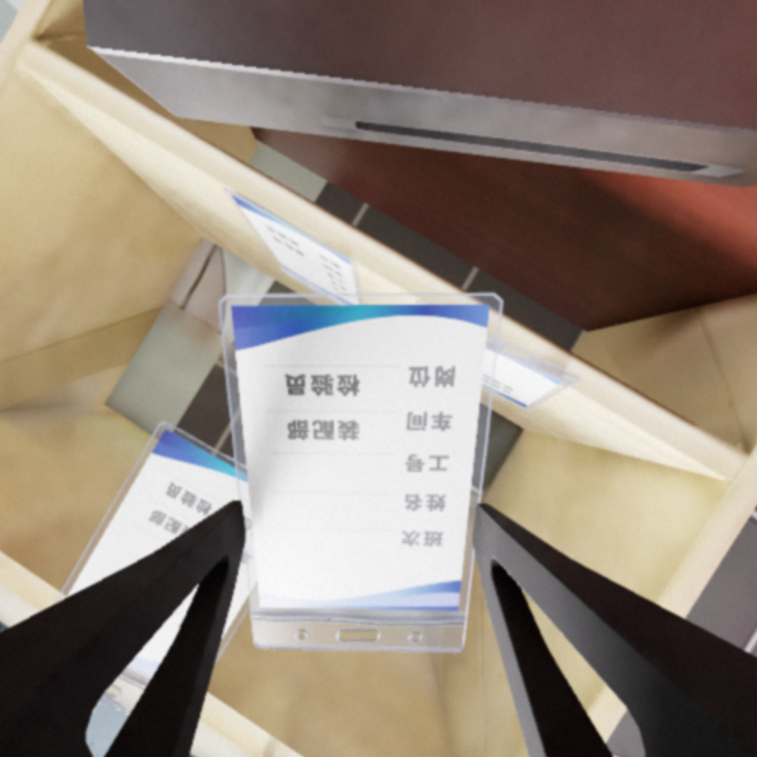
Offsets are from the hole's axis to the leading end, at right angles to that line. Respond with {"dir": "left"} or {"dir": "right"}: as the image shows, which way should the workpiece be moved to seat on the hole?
{"dir": "right"}
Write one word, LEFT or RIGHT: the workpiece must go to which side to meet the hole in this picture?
RIGHT
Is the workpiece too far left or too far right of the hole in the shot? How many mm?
Left, 32.2 mm
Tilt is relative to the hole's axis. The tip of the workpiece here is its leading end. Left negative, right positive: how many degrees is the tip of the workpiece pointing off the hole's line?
-7°
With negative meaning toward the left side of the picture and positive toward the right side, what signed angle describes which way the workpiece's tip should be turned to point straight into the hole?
+7°
